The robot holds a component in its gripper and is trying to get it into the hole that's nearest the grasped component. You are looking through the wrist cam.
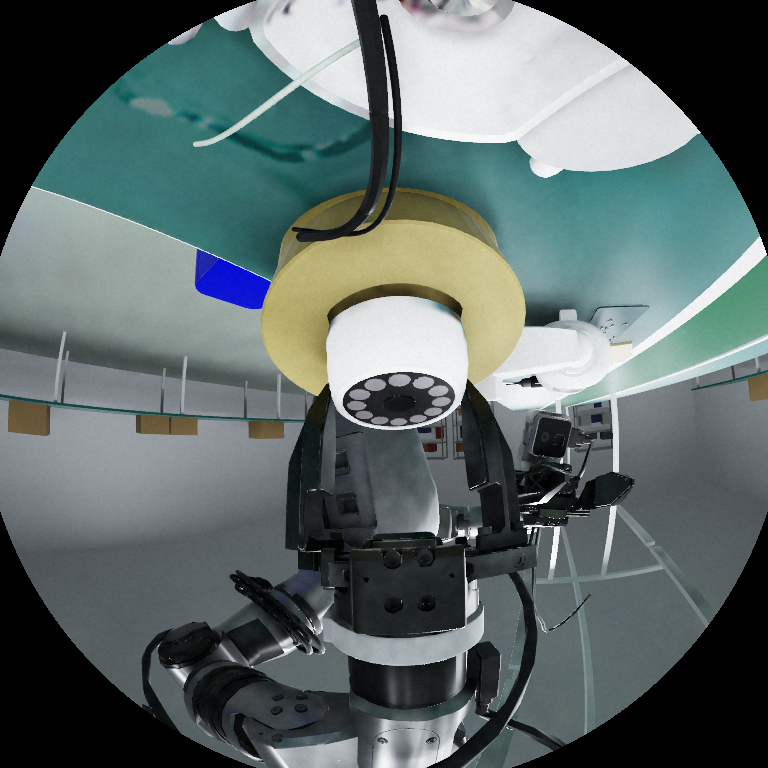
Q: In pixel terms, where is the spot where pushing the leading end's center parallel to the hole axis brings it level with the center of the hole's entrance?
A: (395, 350)

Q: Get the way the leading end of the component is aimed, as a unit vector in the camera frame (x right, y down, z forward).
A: [-0.03, -0.84, 0.54]

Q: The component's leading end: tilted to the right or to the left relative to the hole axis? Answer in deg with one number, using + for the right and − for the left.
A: 1

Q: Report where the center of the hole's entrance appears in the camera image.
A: (395, 347)

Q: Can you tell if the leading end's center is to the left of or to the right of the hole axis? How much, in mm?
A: 0.5 mm left

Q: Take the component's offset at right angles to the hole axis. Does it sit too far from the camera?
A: Yes.

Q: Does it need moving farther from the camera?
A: No.

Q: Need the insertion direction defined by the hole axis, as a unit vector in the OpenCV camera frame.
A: [-0.04, -0.84, 0.54]

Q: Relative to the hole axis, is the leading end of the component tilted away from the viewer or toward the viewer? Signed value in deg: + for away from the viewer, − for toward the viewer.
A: 0

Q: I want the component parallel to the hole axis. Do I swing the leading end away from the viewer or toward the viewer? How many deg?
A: 0°
